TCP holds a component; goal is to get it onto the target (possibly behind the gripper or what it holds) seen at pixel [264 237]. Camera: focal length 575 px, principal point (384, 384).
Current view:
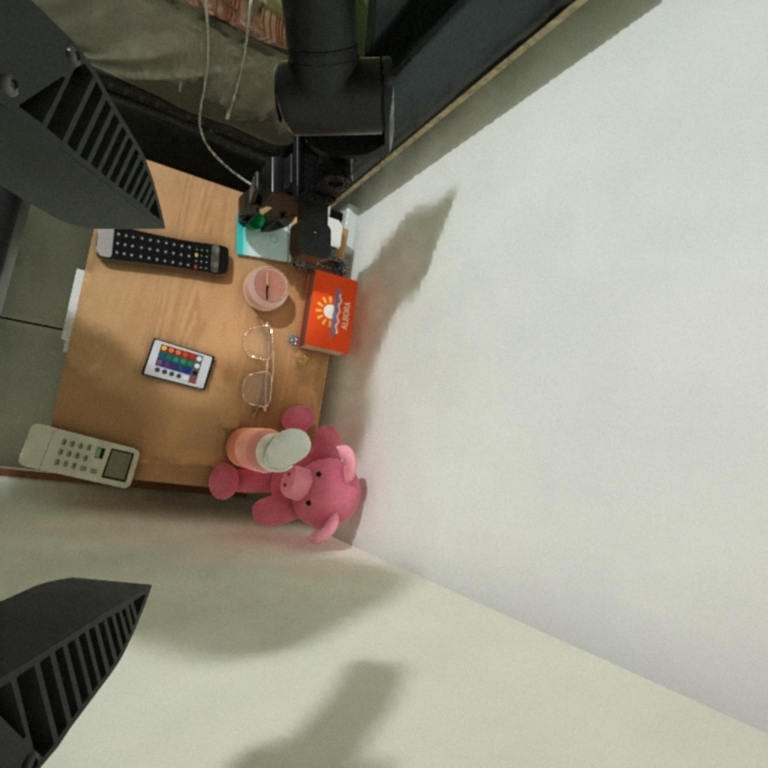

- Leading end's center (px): (251, 222)
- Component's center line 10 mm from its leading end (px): (254, 220)
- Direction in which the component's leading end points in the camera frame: [-0.61, 0.05, 0.79]

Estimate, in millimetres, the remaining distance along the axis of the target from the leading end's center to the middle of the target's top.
Can't tell exactly at this size: probably 0 to 71 mm. A closer look would help.
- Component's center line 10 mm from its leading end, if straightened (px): (253, 220)
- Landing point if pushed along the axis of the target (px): (250, 223)
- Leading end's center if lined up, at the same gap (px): (265, 236)

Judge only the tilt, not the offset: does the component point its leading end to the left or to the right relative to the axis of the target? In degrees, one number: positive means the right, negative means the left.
-9

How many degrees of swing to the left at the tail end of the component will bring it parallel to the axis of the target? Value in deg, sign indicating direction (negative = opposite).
9

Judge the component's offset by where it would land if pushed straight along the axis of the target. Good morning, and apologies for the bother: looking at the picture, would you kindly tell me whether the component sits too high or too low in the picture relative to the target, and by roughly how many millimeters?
Too high, by 19.1 mm

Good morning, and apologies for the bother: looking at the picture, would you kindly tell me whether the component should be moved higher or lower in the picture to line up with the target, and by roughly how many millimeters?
Lower, by 19.1 mm
